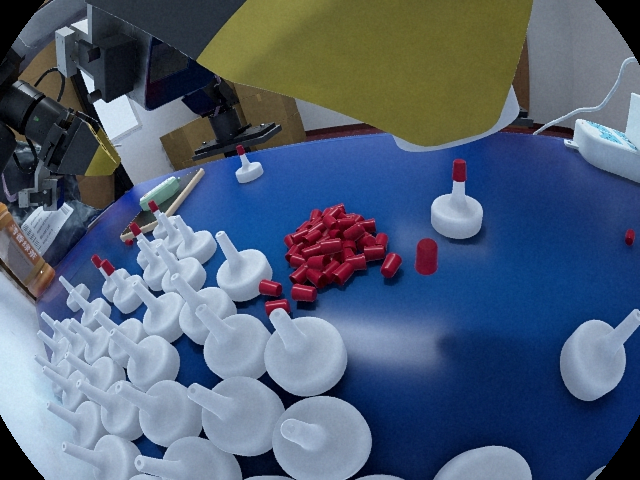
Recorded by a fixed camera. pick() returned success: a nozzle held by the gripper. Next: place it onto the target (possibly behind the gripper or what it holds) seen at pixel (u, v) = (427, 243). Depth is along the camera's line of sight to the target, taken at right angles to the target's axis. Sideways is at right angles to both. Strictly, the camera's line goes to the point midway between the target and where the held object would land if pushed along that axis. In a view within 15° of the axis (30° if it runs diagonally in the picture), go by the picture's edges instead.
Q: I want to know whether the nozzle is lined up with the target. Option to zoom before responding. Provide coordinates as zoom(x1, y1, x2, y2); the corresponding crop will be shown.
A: zoom(330, 40, 610, 320)
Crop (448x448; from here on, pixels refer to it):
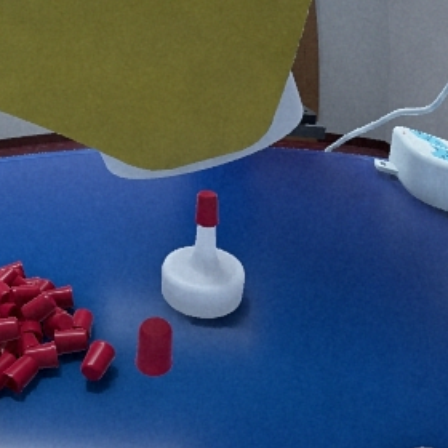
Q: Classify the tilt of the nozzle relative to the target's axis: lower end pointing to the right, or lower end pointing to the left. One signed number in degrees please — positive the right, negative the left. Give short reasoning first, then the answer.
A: Lower end at [202, 130]
10 mm back along its center line: [176, 68]
If it were straight, that would be at [197, 65]
The difference has a component of 21.6 px to the left
At about 6.83 px/mm, that's 21.6 / 6.83 = 3.2 mm
Its upper end leans asin(3.2 / 10) = 19° that way, so its lower end points to the right
So: 19
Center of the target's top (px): [155, 326]
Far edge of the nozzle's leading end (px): [195, 108]
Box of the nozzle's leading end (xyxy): [108, 96, 303, 179]
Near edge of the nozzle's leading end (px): [212, 167]
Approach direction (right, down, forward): [0.24, 0.76, 0.61]
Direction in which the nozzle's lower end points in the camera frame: [0.52, 0.74, 0.44]
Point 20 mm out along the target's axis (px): [156, 238]
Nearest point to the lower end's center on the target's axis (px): [150, 130]
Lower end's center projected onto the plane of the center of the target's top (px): [194, 328]
